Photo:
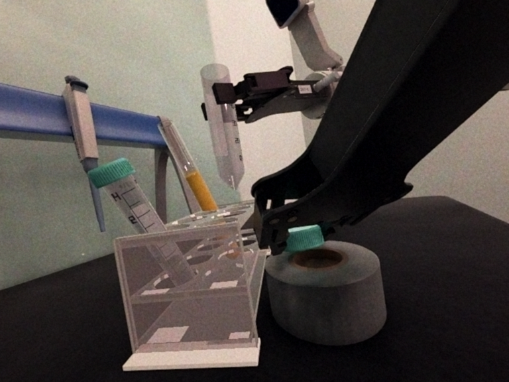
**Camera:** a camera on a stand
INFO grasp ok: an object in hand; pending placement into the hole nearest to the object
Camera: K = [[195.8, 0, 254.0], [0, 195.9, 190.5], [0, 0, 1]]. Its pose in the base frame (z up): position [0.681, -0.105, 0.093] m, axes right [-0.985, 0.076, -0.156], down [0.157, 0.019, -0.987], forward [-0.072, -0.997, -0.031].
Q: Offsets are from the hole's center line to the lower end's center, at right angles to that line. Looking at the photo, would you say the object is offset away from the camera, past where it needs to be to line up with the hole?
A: Yes
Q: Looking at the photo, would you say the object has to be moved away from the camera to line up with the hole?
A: No
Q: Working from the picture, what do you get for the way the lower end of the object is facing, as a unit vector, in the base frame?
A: [-0.04, 0.18, -0.98]
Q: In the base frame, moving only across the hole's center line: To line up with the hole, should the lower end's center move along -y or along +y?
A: +y
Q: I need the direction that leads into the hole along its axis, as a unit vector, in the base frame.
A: [0.00, 0.00, -1.00]
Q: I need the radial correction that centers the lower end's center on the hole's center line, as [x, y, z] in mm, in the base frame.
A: [-6.2, 12.1, 0.0]
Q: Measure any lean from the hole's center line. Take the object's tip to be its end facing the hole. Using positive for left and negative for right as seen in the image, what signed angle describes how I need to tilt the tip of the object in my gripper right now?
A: 5.0°
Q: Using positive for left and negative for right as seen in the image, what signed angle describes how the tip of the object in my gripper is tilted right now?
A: -5.0°
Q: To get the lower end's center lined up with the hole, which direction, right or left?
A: right
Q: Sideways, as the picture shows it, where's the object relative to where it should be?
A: Too far left
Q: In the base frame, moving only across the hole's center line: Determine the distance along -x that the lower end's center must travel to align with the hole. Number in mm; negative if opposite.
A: +6.2
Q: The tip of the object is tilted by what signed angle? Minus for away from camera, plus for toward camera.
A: +9.0°
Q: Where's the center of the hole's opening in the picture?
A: [316, 257]
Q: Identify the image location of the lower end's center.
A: [302, 246]
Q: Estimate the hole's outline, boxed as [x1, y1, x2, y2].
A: [293, 248, 342, 268]
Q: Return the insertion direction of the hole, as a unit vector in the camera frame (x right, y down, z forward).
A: [0.16, 0.99, 0.03]
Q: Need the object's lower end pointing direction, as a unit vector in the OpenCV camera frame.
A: [0.20, 0.97, -0.14]
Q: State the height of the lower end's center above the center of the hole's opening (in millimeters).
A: 5.9
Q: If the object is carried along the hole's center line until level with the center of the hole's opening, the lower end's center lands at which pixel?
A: [303, 253]
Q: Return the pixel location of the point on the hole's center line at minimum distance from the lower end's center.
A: [315, 249]
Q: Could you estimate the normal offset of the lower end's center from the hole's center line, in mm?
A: 13.6
